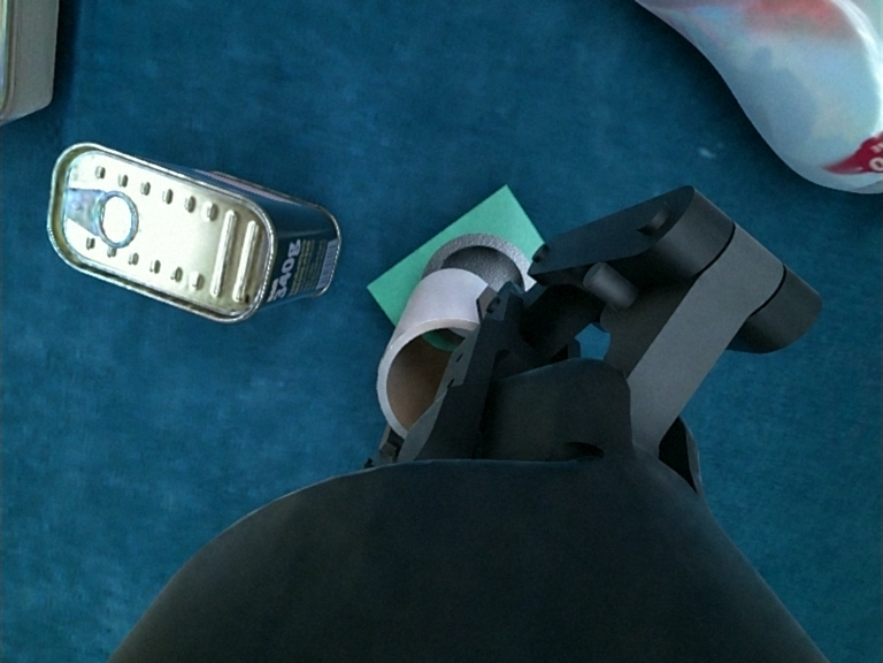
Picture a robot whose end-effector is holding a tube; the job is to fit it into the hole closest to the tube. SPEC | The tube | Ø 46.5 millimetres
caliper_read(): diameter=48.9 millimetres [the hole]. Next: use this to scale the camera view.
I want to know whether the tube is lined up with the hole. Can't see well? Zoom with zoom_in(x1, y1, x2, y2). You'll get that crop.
zoom_in(300, 180, 530, 410)
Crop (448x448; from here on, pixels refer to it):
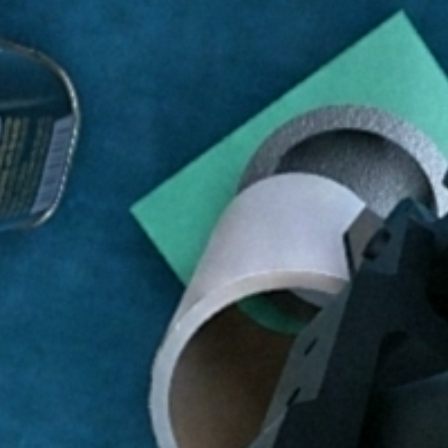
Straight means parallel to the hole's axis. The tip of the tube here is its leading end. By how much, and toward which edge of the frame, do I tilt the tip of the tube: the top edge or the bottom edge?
4° toward the bottom edge
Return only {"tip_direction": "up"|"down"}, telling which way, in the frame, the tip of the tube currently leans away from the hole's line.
{"tip_direction": "up"}
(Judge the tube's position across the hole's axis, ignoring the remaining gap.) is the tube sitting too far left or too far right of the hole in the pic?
too far left
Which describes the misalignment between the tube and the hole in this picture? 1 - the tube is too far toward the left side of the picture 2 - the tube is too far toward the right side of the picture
1
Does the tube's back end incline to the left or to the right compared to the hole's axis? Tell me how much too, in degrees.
right, 3°
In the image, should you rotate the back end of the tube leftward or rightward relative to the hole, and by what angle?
Leftward, 3°
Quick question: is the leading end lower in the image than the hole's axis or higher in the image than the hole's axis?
lower
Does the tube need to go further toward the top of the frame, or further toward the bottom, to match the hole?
Further toward the top
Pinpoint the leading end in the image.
(297, 261)
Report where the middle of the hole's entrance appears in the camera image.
(346, 221)
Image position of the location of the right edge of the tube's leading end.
(386, 261)
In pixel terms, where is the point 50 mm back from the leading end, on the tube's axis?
(296, 319)
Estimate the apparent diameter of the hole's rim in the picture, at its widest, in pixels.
183 px
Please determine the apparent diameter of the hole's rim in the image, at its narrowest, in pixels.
181 px
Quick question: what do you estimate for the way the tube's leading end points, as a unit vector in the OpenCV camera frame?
[0.03, -0.28, 0.96]
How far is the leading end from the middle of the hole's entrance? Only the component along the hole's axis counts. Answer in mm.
Hard to tell when looking along the axis: about 0 to 20 mm. A side view would help.
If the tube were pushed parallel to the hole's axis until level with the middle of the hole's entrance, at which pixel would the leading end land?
(299, 257)
